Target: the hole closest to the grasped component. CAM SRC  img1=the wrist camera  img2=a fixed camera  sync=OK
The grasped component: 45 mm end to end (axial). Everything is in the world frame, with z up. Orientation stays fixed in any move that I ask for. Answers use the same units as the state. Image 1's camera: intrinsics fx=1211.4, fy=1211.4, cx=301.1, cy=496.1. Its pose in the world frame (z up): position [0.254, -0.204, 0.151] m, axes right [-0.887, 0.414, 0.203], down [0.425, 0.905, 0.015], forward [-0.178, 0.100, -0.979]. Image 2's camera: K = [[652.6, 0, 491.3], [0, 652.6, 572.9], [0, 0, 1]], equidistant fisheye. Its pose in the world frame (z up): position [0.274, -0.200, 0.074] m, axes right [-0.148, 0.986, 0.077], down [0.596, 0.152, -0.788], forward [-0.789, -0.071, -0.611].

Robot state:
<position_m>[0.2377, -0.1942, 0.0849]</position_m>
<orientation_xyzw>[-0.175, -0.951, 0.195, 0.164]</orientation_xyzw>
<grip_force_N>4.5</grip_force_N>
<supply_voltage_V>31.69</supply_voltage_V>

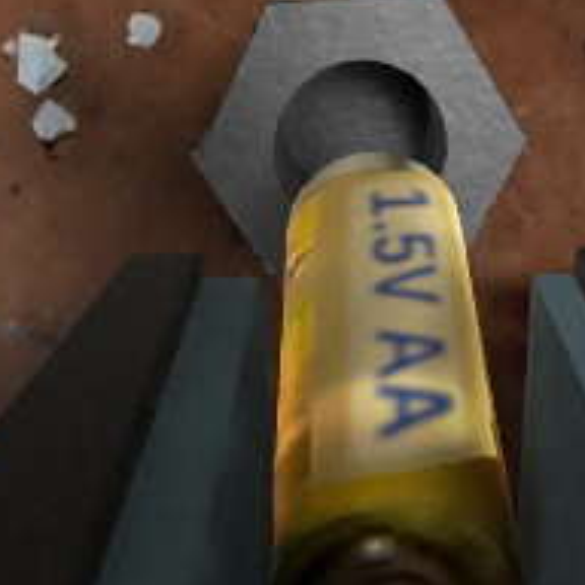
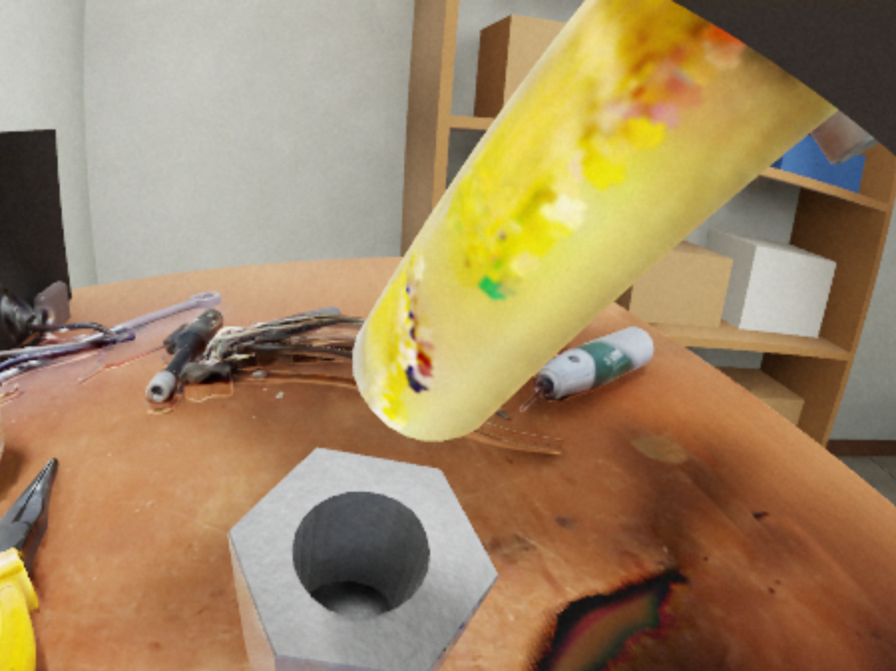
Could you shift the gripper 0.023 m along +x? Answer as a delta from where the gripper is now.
[0.0230, 0.0000, 0.0000]
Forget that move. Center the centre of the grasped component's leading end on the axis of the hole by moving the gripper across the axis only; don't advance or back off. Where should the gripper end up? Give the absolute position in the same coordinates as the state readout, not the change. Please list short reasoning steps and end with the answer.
Now at [0.2377, -0.1942, 0.0849]
Move by [-0.0001, -0.0016, 0.0005]
x: 0.2377 - 0.0001 = 0.2376
y: -0.1942 - 0.0016 = -0.1958
z: 0.0849 + 0.0005 = 0.0854
So: [0.2376, -0.1958, 0.0854]
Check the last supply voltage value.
31.69 V
